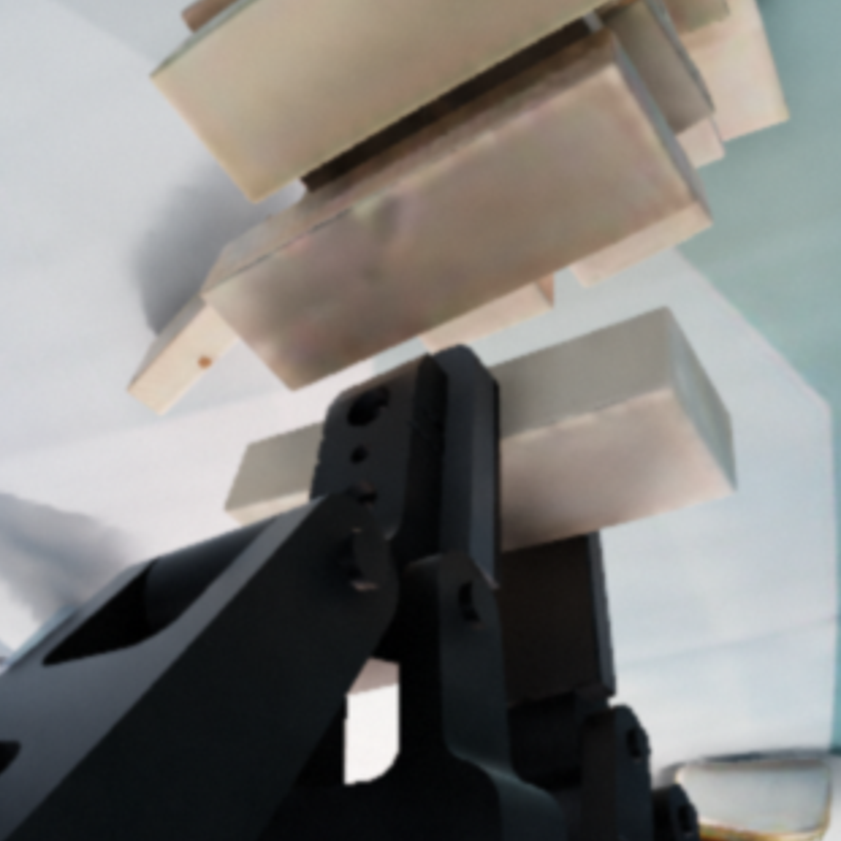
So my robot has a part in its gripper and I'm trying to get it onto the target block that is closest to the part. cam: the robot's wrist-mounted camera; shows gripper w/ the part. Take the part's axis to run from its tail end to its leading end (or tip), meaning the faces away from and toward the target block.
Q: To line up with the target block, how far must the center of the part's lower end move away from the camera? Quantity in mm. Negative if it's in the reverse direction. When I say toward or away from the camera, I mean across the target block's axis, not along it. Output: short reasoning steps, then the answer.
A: Leading end at [472, 434], target block at [428, 253]
Gap along the axis ≈ 10.2 mm
Pushed straight on, it lands at [478, 389]
Its miss has a component of 125.8 px away from the camera
Scale that way ≈ 5.02 px/mm
Offset = 125.8 / 5.02 = 25.1 mm
Final answer: -25.1
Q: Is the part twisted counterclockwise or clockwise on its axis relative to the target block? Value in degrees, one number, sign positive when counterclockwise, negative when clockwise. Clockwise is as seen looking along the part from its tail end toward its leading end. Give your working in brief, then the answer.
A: Across its leading end, its midline runs from [291, 484] to [702, 362]
Matched to the target block, that would run from [297, 489] to [698, 355]
So it's rolled about 2° clockwise
Final answer: -2
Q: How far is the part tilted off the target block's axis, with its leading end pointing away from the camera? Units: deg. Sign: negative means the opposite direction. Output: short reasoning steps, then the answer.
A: If it were straight, the part would be seen about 46° from end-on
It's seen about 51° from end-on
Its tail end leans 51 - 46 = 5° away from the camera, so its leading end points towards the camera
Final answer: -5
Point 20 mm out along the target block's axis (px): [408, 341]
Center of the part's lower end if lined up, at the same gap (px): [418, 295]
